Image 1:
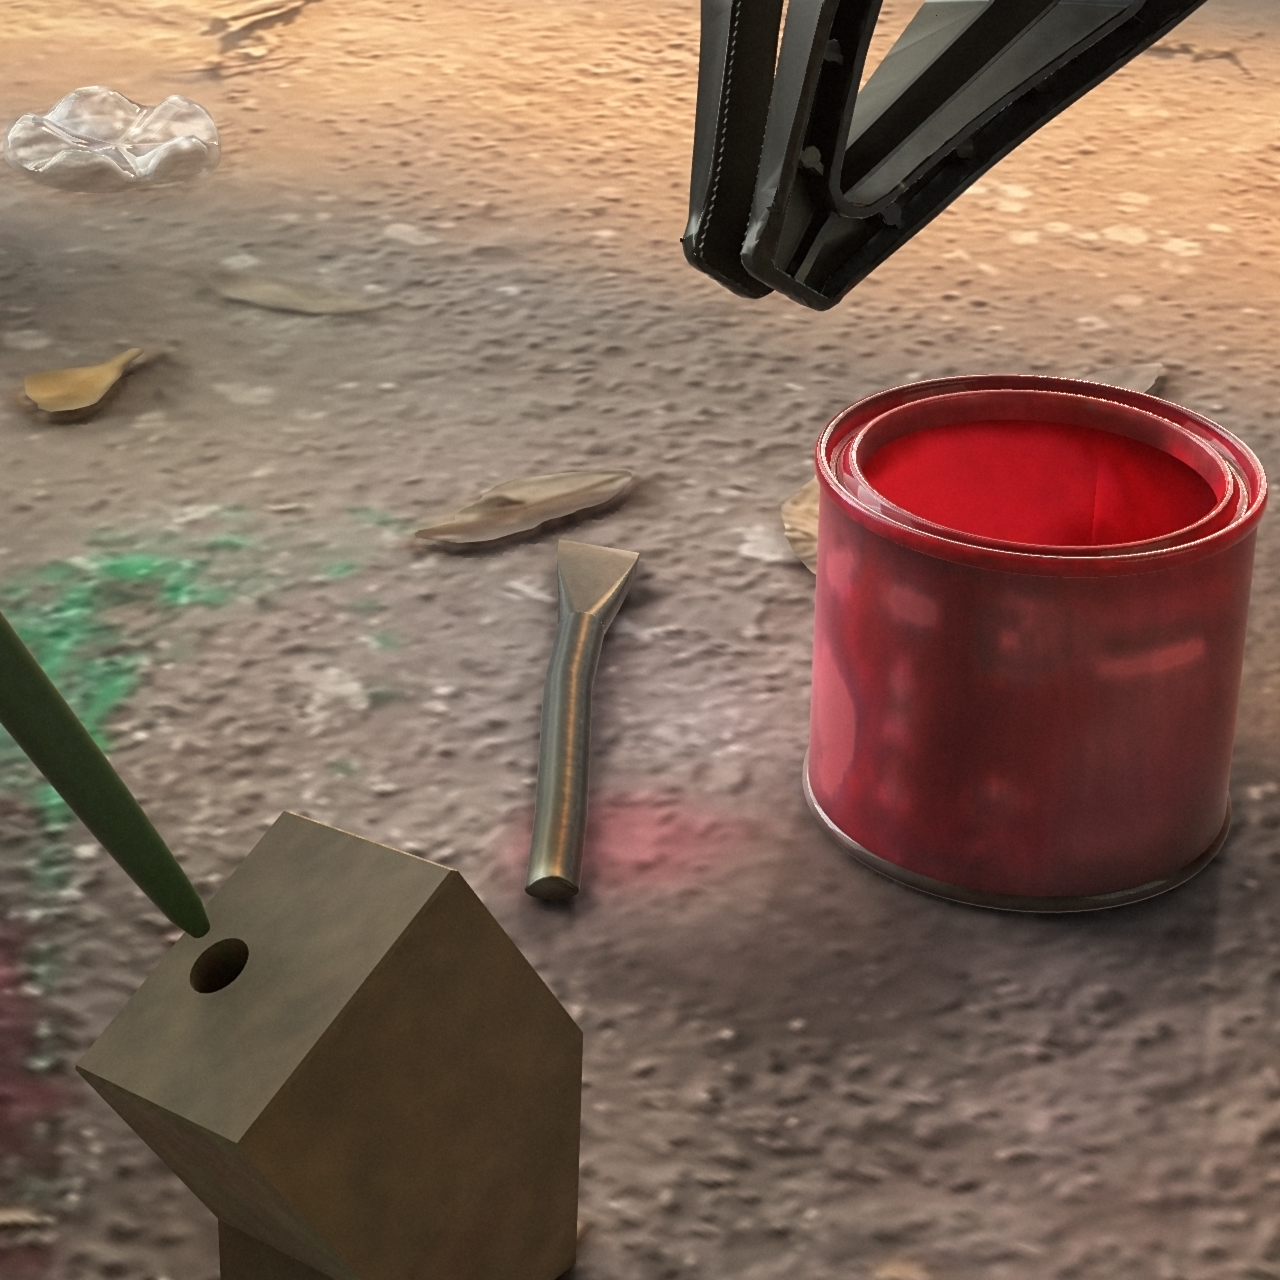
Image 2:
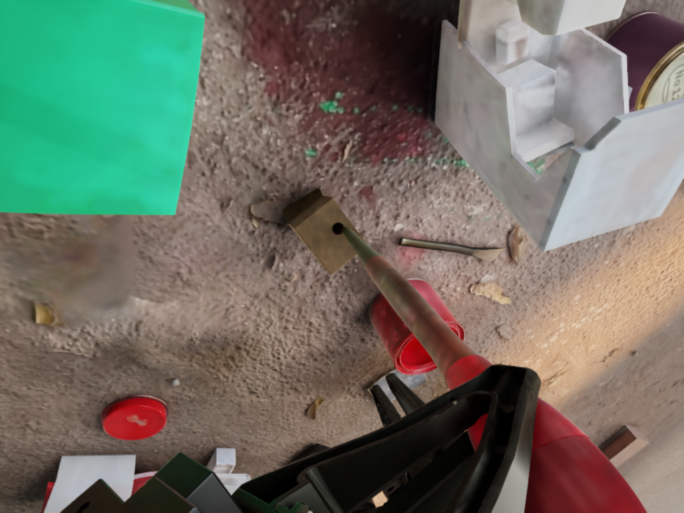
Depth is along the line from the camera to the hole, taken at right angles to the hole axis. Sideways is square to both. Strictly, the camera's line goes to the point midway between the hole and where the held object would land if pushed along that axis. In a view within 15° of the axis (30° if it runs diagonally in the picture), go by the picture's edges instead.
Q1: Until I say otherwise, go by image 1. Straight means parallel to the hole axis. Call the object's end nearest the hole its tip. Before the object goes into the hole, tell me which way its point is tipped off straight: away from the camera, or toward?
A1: Away
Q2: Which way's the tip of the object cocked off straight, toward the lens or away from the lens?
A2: Away
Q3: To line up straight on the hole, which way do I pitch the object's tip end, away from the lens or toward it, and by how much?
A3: Toward the lens, 6°
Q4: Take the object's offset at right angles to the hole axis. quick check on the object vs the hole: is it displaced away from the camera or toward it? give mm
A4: away from the camera, 4.1 mm
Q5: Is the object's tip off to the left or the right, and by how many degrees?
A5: The left, 3°
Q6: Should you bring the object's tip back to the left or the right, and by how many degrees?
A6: The right, 3°
